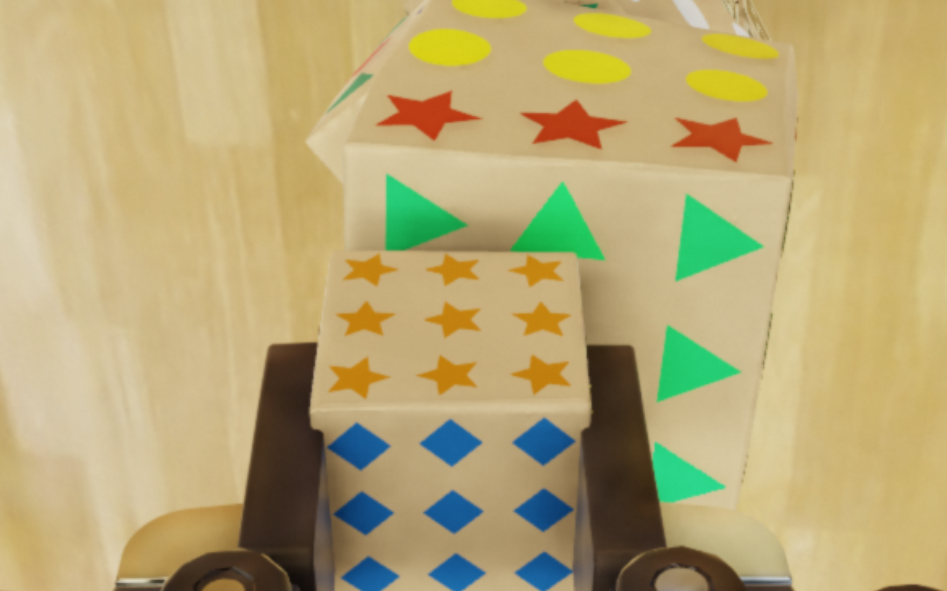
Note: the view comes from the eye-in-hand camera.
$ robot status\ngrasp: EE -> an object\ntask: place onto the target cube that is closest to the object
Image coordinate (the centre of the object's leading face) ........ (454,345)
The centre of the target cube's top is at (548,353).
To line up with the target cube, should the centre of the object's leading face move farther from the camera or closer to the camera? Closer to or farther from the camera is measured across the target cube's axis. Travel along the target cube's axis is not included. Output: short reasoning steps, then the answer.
Leading end at (454,345), target cube at (548,353)
Gap along the axis ≈ 6.4 mm
Pushed straight on, it lands at (462,319)
Its miss has a component of 10.2 px closer to the camera
Scale that way ≈ 6.43 px/mm
Offset = 10.2 / 6.43 = 1.6 mm
Final answer: farther

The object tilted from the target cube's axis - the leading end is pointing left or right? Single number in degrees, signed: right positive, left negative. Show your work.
Leading end at (454,345)
30 mm back along its center line: (453,510)
If it were straight, that would be at (408,491)
The difference has a component of 48.5 px right
At about 9.11 px/mm, that's 48.5 / 9.11 = 5.3 mm
Its back end leans asin(5.3 / 30) = 10° that way, so its leading end points left
Final answer: -10

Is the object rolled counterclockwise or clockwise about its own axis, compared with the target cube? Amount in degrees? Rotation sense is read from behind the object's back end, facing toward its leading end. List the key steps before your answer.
Across its leading end, its midline runs from (336,346) to (572,345)
Matched to the target cube, that would run from (335,343) to (572,348)
So it's rolled about 2° counterclockwise
Final answer: counterclockwise, 2°

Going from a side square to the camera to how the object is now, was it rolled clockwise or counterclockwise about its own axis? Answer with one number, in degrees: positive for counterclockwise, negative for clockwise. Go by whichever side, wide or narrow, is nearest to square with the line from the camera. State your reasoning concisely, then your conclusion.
Across its leading end, its midline runs from (336,346) to (572,345)
Square to the camera, that would run from (336,345) to (572,346)
So it's rolled about 1° counterclockwise
Final answer: 1

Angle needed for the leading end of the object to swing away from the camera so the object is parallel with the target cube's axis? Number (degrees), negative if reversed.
3

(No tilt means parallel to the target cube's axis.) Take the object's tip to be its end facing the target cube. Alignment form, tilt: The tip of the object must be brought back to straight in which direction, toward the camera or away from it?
The tip must be brought back 3° away from the camera.

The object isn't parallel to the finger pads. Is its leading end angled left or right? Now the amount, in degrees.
0°

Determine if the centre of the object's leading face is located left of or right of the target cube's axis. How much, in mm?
left, 12.0 mm

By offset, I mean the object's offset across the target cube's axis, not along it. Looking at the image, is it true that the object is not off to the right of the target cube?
Yes
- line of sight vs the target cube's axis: 33°
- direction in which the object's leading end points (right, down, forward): [-0.03, -0.61, 0.79]
